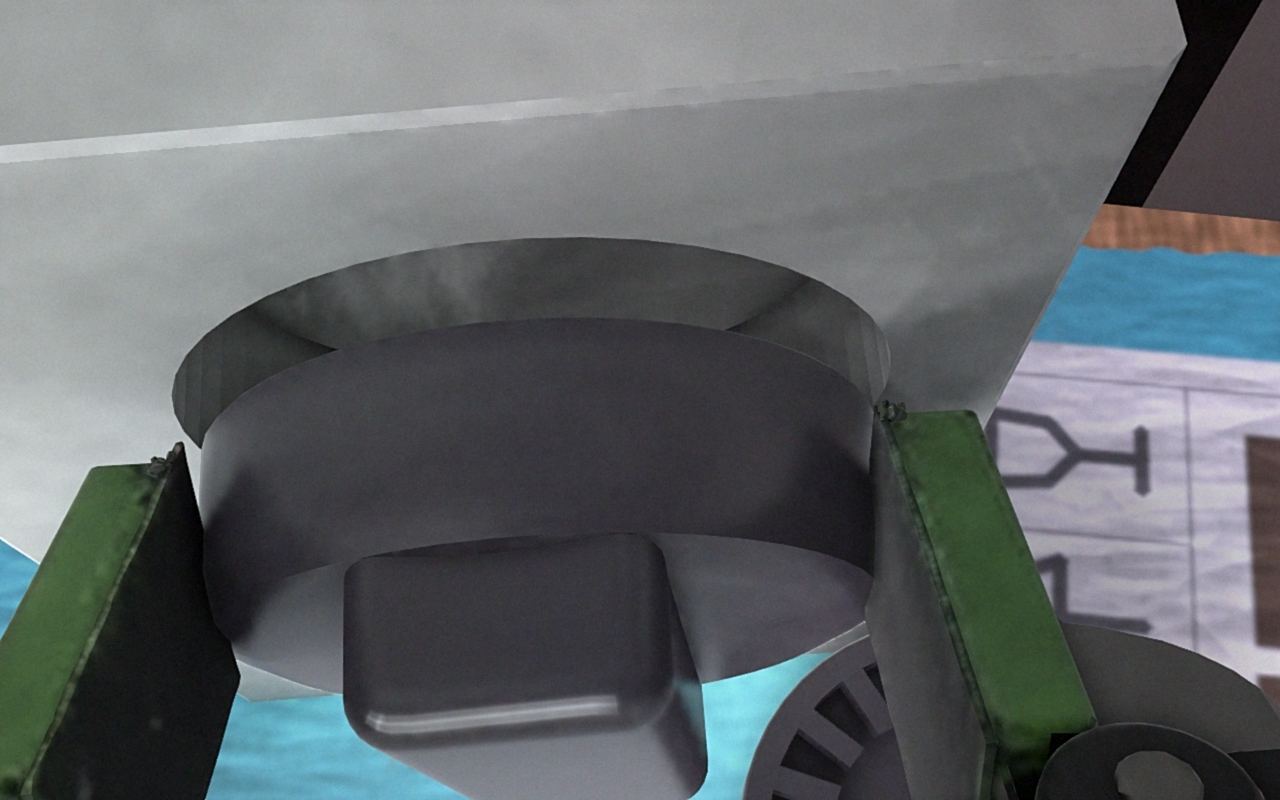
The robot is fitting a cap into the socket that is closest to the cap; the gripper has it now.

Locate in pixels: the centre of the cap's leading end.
[544, 457]

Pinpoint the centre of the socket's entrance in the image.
[539, 409]

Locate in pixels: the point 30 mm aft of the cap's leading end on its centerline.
[559, 783]

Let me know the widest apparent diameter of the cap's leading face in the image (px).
672 px

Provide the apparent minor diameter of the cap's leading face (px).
233 px

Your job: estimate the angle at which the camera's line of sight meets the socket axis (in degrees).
68 degrees

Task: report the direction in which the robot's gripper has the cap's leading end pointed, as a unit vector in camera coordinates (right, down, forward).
[-0.07, -0.92, 0.37]

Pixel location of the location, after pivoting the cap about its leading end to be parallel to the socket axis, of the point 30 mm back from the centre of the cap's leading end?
[563, 782]

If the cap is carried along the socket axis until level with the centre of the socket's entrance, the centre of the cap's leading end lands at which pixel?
[543, 438]

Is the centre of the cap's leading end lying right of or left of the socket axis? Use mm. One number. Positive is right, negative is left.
0.2

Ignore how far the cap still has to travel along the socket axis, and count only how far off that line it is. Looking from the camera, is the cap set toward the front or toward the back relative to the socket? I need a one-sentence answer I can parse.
It is set toward the back.

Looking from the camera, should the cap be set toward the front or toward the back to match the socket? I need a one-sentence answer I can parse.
It should be set toward the front.

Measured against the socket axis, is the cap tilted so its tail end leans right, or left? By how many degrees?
left, 1 degree

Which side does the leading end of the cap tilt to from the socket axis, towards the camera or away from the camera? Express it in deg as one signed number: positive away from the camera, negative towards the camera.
-1

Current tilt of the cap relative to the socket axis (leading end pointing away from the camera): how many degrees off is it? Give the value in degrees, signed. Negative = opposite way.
-1
